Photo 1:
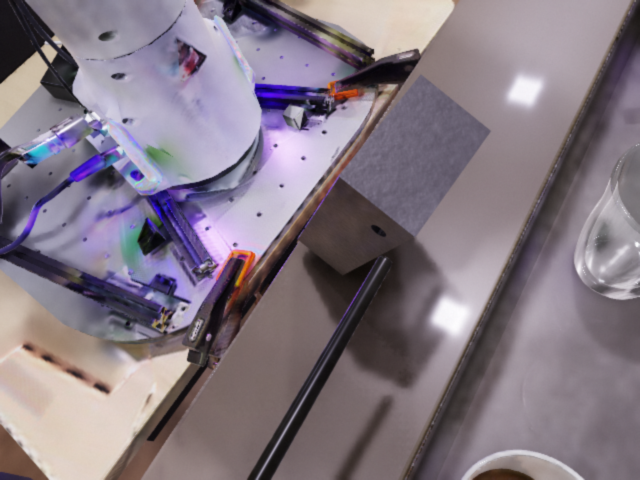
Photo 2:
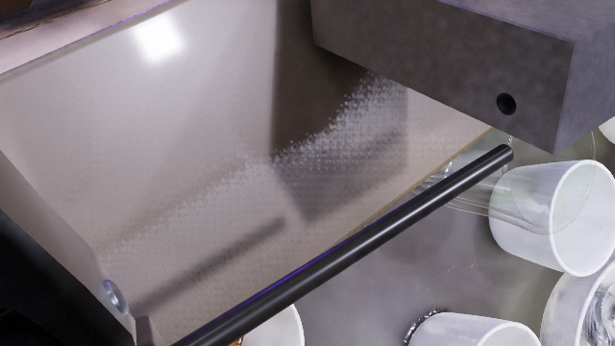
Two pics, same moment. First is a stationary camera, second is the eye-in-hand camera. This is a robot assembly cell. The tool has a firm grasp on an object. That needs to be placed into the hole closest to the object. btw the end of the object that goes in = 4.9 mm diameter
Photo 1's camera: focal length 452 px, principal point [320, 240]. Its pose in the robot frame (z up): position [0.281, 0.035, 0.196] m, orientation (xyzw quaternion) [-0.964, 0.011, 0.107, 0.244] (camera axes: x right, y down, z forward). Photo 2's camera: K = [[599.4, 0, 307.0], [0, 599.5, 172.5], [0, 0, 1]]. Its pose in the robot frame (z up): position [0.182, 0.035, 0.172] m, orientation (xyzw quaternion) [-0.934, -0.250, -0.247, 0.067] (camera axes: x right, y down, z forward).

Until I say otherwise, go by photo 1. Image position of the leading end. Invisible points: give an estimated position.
[386, 258]

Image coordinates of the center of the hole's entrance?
[378, 230]

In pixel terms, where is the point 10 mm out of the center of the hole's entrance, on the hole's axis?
[360, 255]

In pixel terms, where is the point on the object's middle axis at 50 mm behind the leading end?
[297, 412]

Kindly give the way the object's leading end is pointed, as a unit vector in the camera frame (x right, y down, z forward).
[0.52, -0.84, 0.18]

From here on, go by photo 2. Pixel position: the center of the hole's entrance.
[506, 104]

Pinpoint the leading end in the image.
[508, 151]

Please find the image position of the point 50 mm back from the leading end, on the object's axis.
[331, 262]

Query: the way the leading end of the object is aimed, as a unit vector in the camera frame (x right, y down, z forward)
[0.82, -0.46, 0.32]

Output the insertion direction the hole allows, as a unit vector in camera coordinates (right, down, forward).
[0.79, -0.41, 0.45]

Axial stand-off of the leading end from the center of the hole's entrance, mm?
8 mm

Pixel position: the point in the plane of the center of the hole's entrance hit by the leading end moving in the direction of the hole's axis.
[530, 137]

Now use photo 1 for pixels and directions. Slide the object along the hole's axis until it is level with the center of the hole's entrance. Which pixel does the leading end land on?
[401, 237]

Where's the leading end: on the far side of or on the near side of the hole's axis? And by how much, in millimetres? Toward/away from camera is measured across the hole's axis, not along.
Near side, 7 mm

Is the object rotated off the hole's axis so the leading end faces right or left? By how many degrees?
Left, 6°

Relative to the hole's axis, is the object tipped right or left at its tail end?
Right

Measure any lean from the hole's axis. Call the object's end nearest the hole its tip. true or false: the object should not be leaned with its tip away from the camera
false

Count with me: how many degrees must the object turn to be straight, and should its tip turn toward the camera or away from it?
6 degrees, away from the camera.
